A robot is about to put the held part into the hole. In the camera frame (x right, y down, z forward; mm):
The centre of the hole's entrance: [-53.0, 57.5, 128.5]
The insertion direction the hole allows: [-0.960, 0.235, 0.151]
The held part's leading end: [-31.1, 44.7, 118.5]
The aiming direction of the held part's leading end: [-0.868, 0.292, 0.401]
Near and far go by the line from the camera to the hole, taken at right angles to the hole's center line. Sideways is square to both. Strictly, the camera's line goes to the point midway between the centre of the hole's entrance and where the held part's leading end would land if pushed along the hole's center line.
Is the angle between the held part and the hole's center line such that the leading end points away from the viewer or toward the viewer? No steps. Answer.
away
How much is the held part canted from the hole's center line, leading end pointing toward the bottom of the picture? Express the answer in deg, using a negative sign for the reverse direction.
-1
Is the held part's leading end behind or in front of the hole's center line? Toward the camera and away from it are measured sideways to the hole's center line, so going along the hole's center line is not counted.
in front
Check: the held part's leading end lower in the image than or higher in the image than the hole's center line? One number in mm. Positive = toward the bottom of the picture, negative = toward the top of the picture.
-4.8
